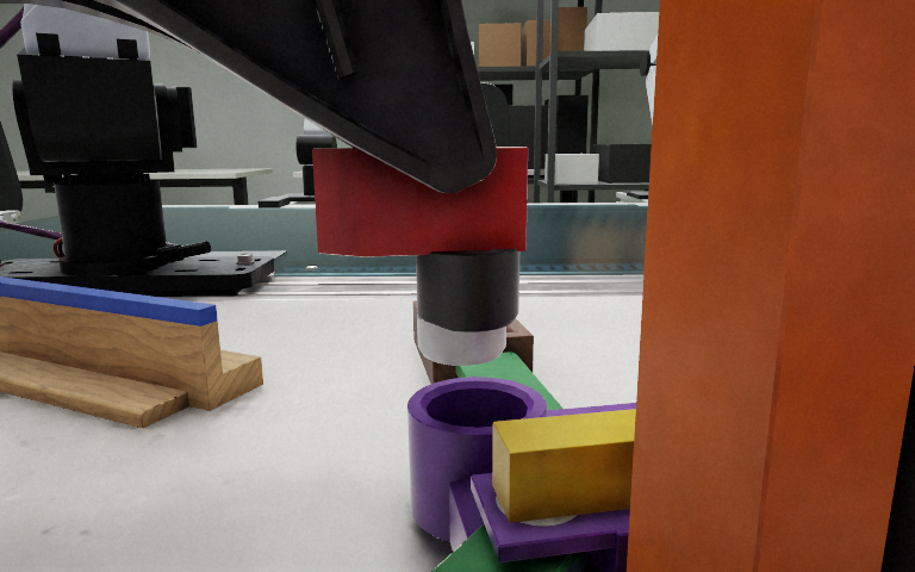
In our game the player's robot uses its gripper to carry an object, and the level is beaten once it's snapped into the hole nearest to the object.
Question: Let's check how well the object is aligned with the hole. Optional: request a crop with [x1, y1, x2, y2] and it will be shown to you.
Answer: [260, 110, 630, 480]
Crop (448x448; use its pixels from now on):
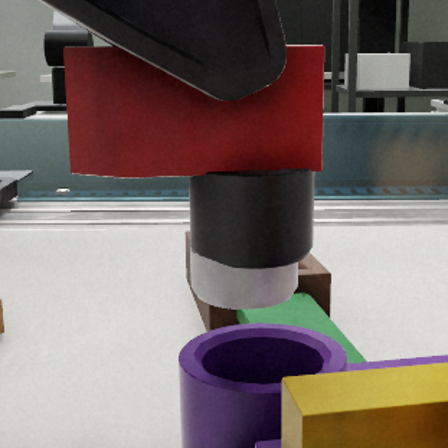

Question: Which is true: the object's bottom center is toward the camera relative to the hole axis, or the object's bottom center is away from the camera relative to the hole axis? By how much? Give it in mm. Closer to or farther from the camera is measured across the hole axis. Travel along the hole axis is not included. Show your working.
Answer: Bottom at [244, 293], hole at [262, 353]
Gap along the axis ≈ 13.0 mm
Pushed straight in, it lands at [244, 354]
Its miss has a component of 1.1 px toward the camera
Scale that way ≈ 2.01 px/mm
Offset = 1.1 / 2.01 = 0.5 mm
=> toward, 0.5 mm

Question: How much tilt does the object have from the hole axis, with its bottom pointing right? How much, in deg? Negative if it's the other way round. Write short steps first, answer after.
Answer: Bottom at [244, 293]
30 mm back along its center line: [243, 142]
If it were straight, that would be at [243, 142]
The difference has a component of 0.6 px right
At about 5.29 px/mm, that's 0.6 / 5.29 = 0.1 mm
Its top leans asin(0.1 / 30) = 0° that way
=> 0

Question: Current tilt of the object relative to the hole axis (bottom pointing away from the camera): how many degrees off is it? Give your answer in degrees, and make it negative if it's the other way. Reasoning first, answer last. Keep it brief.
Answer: Bottom at [244, 293]
30 mm back along its center line: [243, 142]
If it were straight, that would be at [243, 142]
The difference has a component of 0.1 px toward the camera
At about 0.68 px/mm, that's 0.1 / 0.68 = 0.1 mm
Its top leans asin(0.1 / 30) = 0° that way
=> 0

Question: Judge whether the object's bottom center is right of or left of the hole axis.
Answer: left

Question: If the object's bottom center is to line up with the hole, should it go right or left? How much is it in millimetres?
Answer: right, 3.6 mm

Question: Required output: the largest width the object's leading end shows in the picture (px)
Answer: 103 px

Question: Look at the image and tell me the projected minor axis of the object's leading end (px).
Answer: 34 px

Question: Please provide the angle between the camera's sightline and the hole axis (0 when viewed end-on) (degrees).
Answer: 66°

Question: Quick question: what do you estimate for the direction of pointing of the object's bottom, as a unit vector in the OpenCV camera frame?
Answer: [0.01, 0.97, 0.23]

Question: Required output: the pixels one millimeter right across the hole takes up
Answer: 4.9
